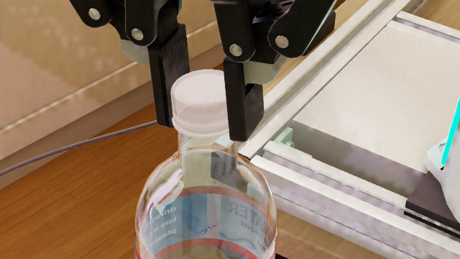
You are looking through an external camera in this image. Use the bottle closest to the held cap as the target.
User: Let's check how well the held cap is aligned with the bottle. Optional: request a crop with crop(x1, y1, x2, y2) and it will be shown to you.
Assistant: crop(130, 60, 270, 200)
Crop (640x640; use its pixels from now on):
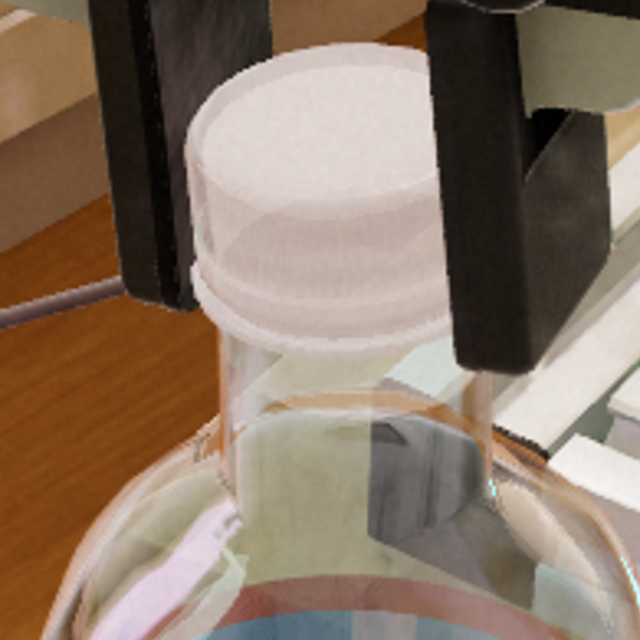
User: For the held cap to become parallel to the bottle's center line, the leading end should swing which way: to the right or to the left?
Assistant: Left
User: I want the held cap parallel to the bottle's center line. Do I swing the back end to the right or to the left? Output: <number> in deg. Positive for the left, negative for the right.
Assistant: -6
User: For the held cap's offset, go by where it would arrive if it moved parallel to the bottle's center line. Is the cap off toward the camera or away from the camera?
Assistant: toward the camera
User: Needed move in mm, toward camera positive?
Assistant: -1.5 mm
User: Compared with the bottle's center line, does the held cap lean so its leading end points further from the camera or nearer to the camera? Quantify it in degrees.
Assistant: Nearer, 3°
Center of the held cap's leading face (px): [355, 264]
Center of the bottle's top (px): [358, 331]
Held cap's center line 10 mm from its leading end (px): [344, 168]
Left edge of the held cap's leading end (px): [192, 274]
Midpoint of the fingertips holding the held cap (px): [370, 278]
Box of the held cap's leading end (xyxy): [192, 174, 517, 360]
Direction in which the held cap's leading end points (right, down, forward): [0.07, 0.81, 0.58]
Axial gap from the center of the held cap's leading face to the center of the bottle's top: 8.6 mm
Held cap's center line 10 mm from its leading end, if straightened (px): [357, 172]
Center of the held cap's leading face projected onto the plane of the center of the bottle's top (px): [353, 341]
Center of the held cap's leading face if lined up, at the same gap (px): [360, 254]
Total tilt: 7°
